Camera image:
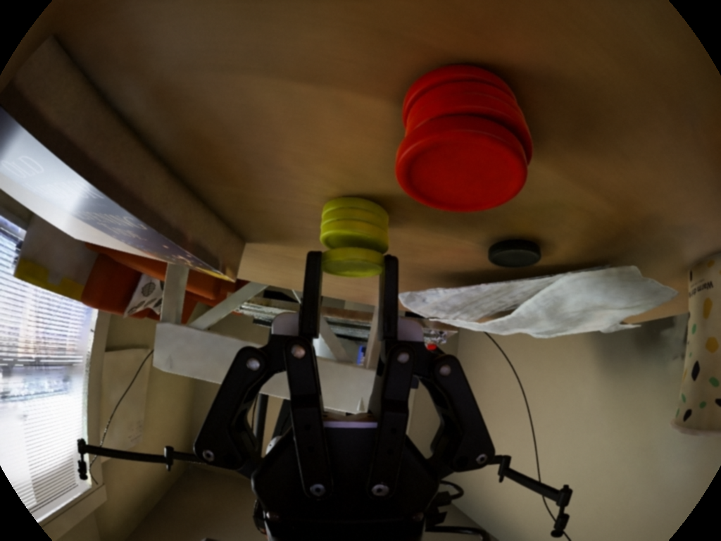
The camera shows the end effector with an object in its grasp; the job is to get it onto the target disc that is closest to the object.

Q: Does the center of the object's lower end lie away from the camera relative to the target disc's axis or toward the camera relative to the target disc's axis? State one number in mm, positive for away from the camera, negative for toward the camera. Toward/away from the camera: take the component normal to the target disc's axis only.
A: 5.7

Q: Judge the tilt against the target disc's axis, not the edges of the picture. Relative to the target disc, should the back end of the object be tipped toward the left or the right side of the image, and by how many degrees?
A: Toward the left side, 6.8 degrees

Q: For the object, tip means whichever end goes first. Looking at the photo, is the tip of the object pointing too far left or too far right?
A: It's pointing too far left.
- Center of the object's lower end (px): (352, 258)
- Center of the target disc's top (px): (353, 246)
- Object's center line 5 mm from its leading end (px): (352, 268)
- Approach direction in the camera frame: [0.14, -0.95, 0.28]
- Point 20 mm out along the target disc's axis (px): (346, 288)
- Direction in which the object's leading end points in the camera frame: [0.03, -0.96, 0.27]
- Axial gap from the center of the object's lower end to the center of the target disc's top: 3.9 mm
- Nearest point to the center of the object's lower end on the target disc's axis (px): (352, 254)
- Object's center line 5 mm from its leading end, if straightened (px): (351, 268)
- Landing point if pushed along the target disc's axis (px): (353, 250)
